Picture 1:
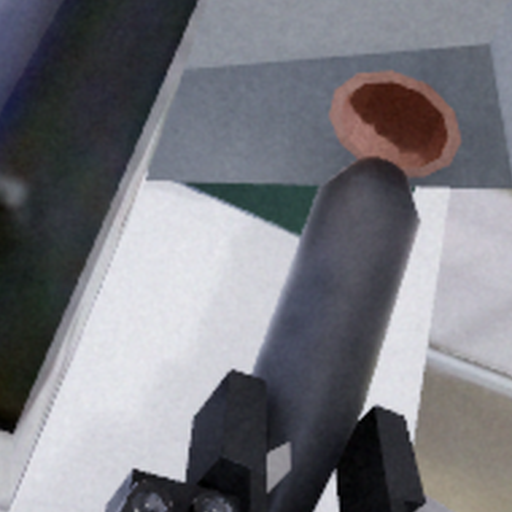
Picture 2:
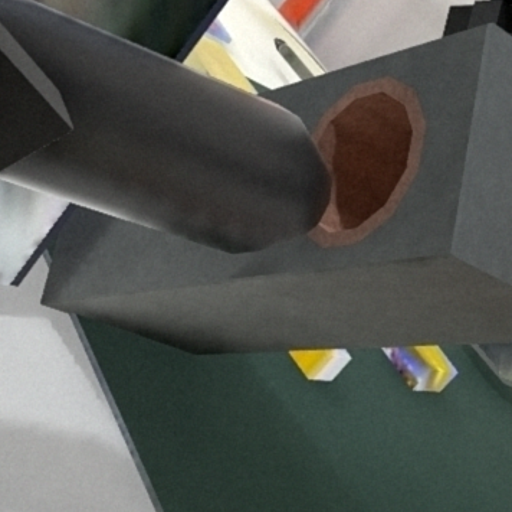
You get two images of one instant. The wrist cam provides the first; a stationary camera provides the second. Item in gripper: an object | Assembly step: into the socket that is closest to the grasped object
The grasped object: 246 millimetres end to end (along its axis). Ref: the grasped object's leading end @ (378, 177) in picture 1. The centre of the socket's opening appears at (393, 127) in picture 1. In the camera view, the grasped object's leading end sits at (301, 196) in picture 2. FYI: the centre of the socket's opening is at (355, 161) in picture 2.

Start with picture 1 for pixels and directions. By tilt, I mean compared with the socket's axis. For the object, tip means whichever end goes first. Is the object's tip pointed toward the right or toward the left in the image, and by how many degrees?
Toward the left, 5°
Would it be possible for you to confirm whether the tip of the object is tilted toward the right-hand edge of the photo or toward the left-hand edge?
It is tilted toward the left-hand edge.
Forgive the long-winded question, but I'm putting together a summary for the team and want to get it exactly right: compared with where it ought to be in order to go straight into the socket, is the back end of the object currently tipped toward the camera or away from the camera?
Away
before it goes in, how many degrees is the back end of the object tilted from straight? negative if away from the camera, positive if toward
-4°
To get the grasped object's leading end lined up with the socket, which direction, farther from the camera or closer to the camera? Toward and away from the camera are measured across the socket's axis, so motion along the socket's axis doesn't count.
Closer
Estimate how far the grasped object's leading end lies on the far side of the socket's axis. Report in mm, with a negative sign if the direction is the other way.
8.9
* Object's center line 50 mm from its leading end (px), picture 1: (311, 377)
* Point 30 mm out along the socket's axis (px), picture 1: (345, 229)
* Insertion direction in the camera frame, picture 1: [0.38, -0.79, 0.48]
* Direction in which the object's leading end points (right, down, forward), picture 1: [0.31, -0.85, 0.42]
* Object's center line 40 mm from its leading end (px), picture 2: (88, 117)
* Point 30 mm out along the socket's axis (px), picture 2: (212, 83)
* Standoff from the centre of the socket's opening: 6.9 mm
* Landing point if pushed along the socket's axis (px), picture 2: (331, 211)
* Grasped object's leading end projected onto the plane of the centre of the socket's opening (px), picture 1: (388, 156)
